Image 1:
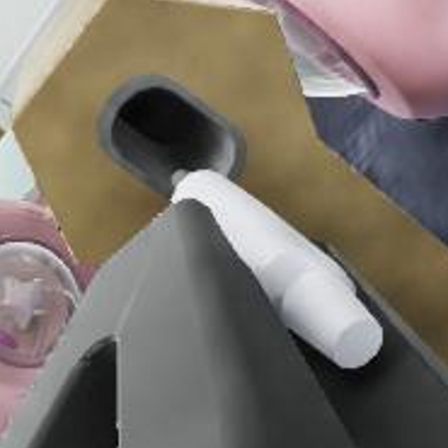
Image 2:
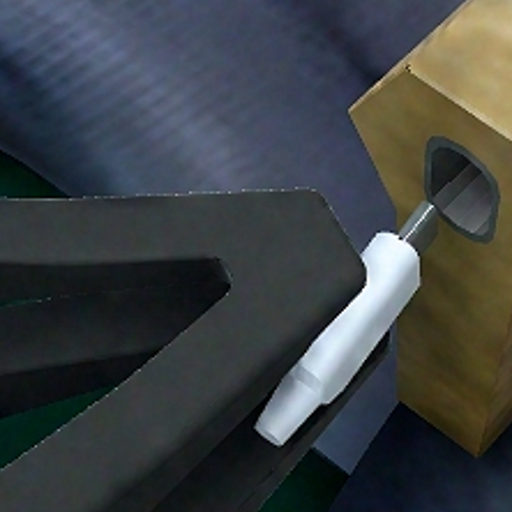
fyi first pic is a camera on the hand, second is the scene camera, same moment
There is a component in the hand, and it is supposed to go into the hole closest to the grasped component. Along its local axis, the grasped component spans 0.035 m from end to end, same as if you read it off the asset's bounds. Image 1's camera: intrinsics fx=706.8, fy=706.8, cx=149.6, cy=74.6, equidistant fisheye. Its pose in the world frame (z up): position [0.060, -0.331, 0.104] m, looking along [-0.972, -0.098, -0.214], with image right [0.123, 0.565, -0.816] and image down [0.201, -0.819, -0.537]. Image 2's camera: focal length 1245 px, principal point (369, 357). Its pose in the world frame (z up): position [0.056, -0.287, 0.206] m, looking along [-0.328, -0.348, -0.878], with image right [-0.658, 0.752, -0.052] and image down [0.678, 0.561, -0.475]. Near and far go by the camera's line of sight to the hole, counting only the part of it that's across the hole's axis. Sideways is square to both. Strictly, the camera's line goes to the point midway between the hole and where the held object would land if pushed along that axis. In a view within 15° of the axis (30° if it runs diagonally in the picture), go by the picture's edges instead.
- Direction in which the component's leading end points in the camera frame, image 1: [-0.25, -0.15, 0.96]
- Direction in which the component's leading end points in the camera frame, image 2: [0.57, -0.77, 0.29]
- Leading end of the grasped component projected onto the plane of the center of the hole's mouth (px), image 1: (196, 184)
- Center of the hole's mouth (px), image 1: (174, 143)
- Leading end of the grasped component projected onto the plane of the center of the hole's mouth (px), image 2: (444, 204)
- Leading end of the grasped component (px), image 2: (429, 219)

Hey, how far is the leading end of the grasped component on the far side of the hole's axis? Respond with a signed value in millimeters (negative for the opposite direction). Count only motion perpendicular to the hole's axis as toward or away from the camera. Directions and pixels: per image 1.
5.7

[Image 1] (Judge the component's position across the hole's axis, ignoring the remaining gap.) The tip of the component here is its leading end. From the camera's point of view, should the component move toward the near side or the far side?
Toward the near side.

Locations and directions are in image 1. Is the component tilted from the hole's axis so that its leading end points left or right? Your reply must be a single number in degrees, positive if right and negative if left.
-8

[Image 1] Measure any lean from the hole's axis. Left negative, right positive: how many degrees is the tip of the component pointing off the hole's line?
-8°
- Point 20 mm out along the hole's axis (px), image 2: (352, 300)
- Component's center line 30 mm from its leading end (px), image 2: (290, 405)
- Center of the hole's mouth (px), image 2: (460, 191)
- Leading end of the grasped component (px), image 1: (201, 193)

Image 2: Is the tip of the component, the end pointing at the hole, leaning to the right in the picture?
No

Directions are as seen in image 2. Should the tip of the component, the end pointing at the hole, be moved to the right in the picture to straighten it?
Yes
